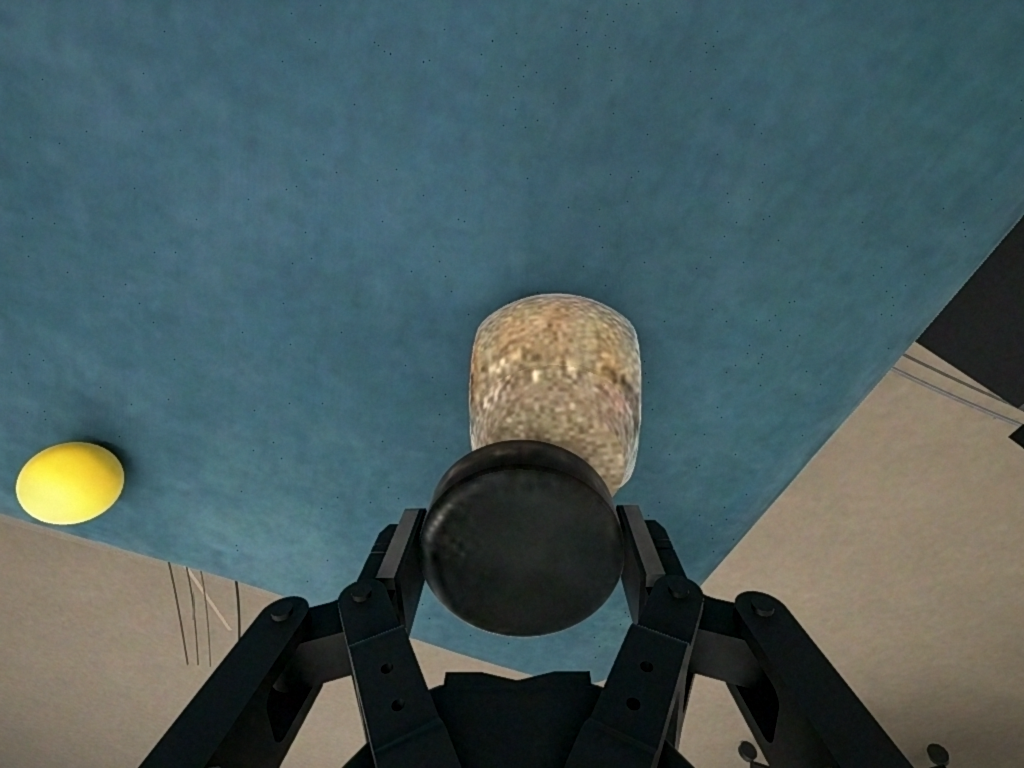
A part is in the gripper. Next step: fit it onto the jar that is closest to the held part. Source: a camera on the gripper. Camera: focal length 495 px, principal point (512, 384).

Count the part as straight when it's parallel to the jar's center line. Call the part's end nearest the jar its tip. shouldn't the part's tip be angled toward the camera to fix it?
yes
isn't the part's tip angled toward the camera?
no
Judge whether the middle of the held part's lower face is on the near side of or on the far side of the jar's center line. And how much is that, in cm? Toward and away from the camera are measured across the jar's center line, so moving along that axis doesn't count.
0.8 cm to the far side
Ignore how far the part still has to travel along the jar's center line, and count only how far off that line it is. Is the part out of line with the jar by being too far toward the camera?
No
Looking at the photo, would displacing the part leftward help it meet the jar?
No
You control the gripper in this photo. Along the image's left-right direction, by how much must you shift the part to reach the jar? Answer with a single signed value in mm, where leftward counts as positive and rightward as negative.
-10 mm
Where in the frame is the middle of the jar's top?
(552, 467)
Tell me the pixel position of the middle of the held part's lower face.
(521, 523)
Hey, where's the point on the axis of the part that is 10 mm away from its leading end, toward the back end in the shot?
(521, 541)
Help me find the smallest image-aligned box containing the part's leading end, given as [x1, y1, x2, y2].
[429, 439, 615, 597]
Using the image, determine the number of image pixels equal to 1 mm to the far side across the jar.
2.1
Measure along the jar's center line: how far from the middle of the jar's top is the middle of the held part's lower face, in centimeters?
2.2 cm
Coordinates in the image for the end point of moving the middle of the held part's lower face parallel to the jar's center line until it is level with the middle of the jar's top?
(525, 482)
